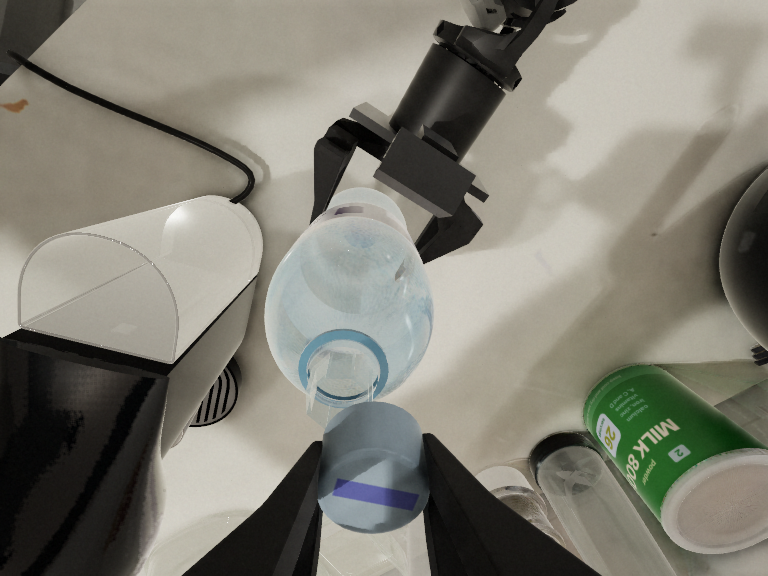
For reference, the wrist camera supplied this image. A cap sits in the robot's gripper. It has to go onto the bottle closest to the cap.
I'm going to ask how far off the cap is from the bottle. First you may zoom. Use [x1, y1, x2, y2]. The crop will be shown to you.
[270, 310, 470, 510]
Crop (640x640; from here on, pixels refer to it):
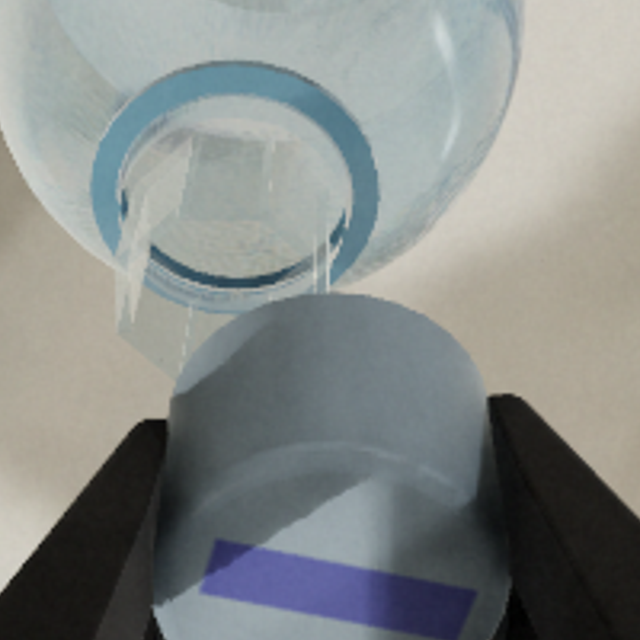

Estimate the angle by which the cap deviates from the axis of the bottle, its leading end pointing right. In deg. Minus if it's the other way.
0

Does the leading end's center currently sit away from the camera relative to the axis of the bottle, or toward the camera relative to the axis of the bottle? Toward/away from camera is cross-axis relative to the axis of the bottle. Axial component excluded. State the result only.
Away

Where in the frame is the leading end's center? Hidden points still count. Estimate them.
(329, 425)

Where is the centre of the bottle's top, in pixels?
(222, 299)

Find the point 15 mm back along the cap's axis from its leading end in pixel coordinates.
(331, 569)

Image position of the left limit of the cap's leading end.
(167, 420)

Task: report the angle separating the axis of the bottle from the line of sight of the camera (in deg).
37 degrees

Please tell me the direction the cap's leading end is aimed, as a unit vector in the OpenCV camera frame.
[-0.04, -0.35, 0.93]

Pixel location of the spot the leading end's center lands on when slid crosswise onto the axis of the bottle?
(208, 408)

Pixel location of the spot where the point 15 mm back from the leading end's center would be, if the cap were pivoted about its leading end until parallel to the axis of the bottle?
(330, 567)

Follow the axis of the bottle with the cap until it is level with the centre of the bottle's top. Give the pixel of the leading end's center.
(329, 316)
